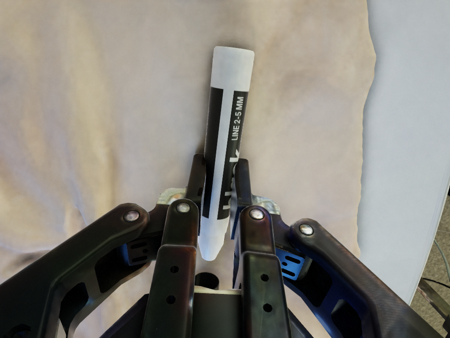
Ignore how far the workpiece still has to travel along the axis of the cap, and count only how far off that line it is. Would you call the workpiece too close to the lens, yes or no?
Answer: No
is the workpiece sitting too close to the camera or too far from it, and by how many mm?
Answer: too far from the camera, 1.5 mm
